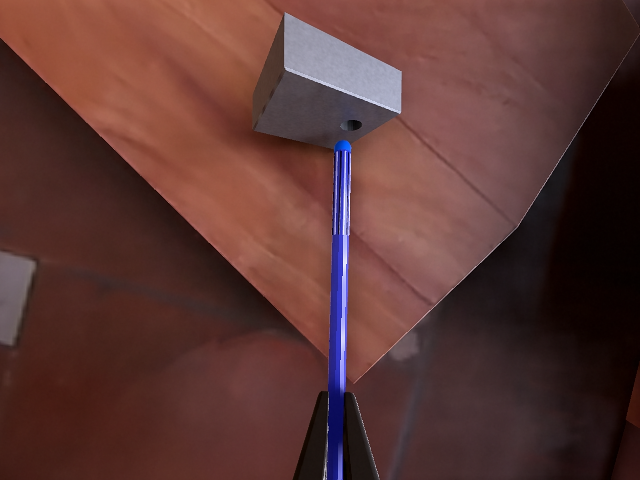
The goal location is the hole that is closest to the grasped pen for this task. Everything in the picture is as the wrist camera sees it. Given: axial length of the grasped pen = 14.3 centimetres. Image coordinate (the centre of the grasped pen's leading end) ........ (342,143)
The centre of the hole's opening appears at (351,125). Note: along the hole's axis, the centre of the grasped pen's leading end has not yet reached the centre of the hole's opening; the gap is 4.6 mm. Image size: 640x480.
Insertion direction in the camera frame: [0.01, -1.00, 0.00]

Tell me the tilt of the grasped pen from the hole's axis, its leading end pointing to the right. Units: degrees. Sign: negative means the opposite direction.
1

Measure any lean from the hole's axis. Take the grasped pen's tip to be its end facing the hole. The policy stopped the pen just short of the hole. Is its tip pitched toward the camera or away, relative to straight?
Its tip is pitched away from the camera.

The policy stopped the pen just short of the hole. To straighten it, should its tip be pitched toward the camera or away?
Its tip should be pitched toward the camera.

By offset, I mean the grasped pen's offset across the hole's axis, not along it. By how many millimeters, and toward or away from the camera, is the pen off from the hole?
4.8 mm away from the camera.
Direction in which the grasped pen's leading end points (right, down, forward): [0.03, -1.00, 0.07]
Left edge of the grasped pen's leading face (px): (334,143)
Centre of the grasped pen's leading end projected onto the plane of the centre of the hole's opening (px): (342,132)
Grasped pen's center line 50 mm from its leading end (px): (339,269)
